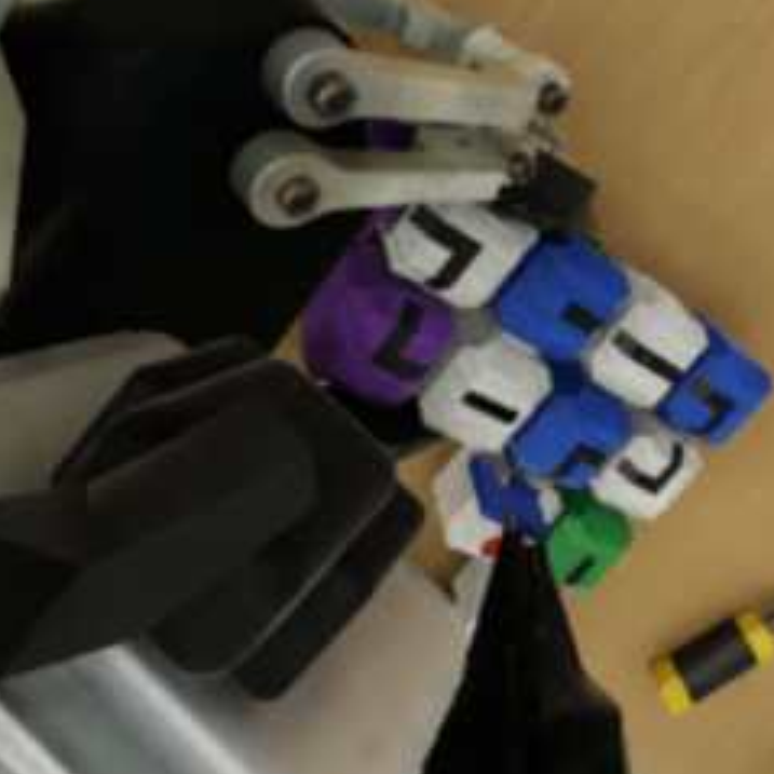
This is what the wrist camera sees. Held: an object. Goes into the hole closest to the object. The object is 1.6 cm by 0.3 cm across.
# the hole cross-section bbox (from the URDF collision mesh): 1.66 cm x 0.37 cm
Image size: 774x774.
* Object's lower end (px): (497, 468)
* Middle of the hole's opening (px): (491, 409)
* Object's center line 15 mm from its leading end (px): (510, 505)
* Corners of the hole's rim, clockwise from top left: (469, 390), (521, 415), (511, 426), (460, 402)
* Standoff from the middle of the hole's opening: 17.0 mm
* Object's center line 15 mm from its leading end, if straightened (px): (515, 517)
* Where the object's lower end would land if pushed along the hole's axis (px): (480, 421)
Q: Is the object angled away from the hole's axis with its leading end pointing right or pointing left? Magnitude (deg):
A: 0 degrees
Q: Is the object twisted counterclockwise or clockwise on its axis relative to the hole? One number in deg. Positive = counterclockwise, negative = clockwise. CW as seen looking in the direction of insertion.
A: 1
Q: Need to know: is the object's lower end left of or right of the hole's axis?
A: Left
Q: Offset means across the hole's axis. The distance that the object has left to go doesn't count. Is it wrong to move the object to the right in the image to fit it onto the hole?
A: No
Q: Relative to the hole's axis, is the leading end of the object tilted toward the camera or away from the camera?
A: Away
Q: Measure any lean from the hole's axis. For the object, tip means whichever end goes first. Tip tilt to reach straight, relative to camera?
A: 14° toward the camera.
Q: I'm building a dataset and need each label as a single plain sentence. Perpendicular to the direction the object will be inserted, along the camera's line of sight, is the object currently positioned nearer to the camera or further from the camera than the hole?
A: It is positioned further from the camera.
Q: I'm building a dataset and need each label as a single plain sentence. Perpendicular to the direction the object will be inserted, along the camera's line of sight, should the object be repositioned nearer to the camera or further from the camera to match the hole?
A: It should be repositioned nearer to the camera.
